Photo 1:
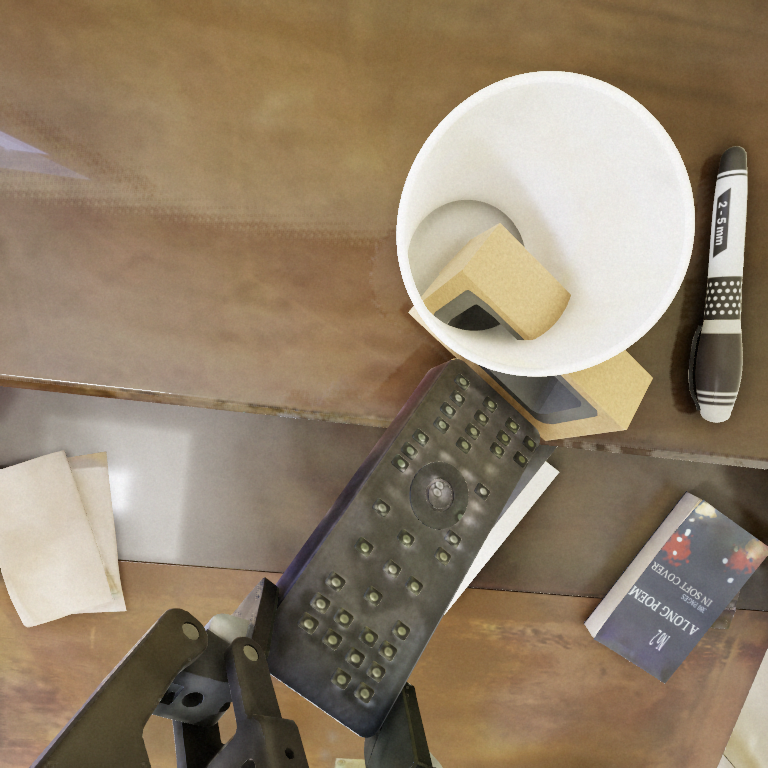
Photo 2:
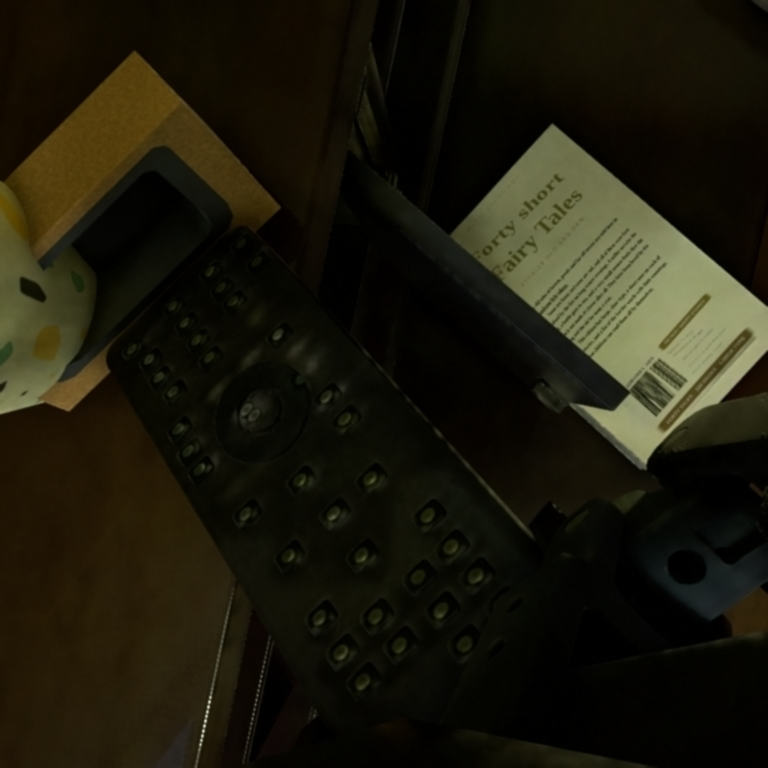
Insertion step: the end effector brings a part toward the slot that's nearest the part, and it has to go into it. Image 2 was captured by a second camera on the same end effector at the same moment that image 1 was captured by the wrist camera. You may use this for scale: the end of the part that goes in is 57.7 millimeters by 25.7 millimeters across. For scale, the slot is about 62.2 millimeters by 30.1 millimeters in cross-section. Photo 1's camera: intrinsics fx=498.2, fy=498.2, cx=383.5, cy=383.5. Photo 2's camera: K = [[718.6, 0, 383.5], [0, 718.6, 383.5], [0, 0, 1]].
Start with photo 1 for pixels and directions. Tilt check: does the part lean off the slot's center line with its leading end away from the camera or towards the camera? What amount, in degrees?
towards, 1°
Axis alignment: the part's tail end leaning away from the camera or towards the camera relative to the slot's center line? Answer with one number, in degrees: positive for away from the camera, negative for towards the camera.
1
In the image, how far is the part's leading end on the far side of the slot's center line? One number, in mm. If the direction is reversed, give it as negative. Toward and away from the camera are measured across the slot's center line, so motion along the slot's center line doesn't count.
25
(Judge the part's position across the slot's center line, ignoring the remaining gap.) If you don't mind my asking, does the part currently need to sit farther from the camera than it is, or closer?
closer
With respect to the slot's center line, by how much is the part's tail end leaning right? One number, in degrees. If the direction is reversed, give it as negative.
1
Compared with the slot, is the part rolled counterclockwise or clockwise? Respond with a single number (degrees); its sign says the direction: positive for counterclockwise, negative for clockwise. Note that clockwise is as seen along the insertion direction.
-1
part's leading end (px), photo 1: (487, 398)
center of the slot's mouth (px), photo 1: (510, 363)
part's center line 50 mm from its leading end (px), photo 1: (431, 485)
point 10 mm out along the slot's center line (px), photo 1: (499, 380)
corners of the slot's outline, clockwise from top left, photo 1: (441, 325), (478, 302), (585, 405), (537, 415)
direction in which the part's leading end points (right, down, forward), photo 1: [0.56, -0.74, 0.38]
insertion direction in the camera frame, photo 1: [0.57, -0.73, 0.38]
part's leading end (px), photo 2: (193, 303)
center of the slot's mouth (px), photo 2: (107, 275)
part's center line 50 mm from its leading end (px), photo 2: (276, 413)
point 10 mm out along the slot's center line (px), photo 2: (120, 296)
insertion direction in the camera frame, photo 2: [-0.56, -0.66, 0.50]
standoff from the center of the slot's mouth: 7 mm
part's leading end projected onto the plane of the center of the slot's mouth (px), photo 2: (183, 290)
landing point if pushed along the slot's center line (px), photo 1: (494, 388)
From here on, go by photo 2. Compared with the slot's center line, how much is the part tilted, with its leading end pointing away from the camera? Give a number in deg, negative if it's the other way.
0
